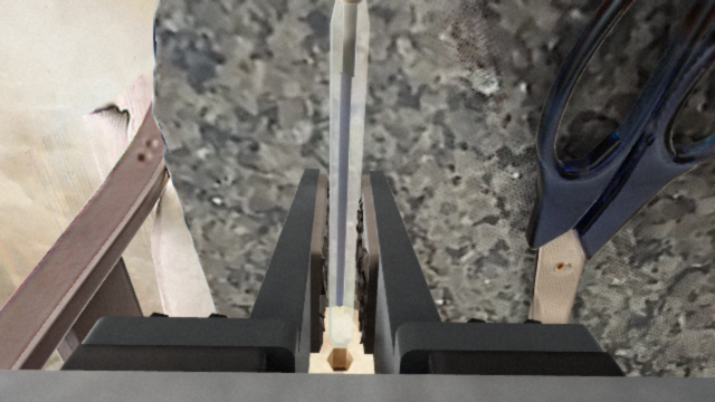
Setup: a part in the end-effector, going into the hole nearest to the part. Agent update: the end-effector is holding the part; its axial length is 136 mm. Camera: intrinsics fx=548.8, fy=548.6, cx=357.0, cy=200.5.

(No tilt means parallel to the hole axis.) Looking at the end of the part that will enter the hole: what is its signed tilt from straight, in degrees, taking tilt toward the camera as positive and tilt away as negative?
9°
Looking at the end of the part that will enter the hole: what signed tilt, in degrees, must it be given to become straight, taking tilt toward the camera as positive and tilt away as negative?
-9°
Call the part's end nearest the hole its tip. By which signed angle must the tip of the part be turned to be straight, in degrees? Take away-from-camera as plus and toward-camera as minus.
+9°
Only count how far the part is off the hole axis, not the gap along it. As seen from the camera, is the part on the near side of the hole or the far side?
far
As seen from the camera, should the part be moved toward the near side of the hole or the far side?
near
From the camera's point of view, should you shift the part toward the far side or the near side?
The near side
